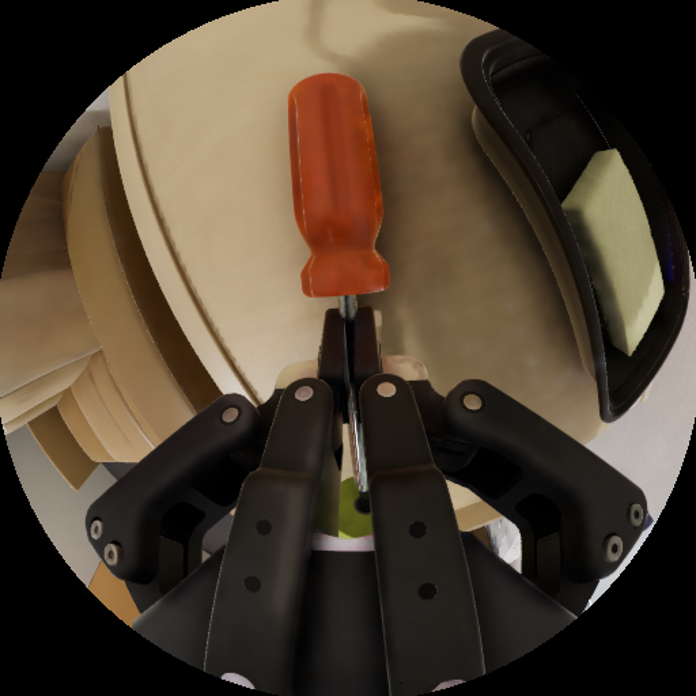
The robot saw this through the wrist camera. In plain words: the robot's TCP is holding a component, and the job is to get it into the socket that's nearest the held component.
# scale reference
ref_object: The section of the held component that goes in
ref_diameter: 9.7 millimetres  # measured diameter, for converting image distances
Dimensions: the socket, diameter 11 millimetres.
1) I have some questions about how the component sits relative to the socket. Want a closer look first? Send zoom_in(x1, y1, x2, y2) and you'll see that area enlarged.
zoom_in(290, 390, 430, 530)
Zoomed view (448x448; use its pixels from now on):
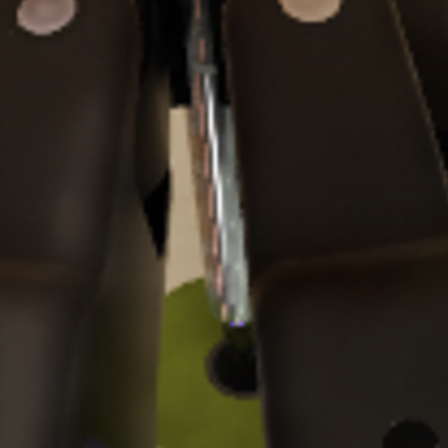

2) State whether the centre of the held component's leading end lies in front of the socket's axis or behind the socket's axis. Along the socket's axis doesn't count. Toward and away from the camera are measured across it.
behind

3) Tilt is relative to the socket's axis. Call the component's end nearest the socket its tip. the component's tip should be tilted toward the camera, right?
no

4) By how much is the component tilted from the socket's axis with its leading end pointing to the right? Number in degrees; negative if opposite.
1

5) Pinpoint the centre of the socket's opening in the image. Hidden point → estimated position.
[246, 364]

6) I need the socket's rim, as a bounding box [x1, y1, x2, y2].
[212, 337, 279, 392]

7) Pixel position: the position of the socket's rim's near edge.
[247, 392]

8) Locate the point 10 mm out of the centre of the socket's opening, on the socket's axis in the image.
[244, 336]

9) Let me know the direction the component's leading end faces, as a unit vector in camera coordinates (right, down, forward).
[0.10, 0.95, 0.29]

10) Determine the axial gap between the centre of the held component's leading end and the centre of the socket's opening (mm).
1.7 mm

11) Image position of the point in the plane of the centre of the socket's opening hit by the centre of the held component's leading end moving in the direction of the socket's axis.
[243, 354]

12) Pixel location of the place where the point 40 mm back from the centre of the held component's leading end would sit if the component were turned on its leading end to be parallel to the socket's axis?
[235, 201]

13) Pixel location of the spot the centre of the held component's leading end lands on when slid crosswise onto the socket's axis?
[246, 360]

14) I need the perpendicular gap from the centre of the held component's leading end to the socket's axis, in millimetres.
2.2 mm
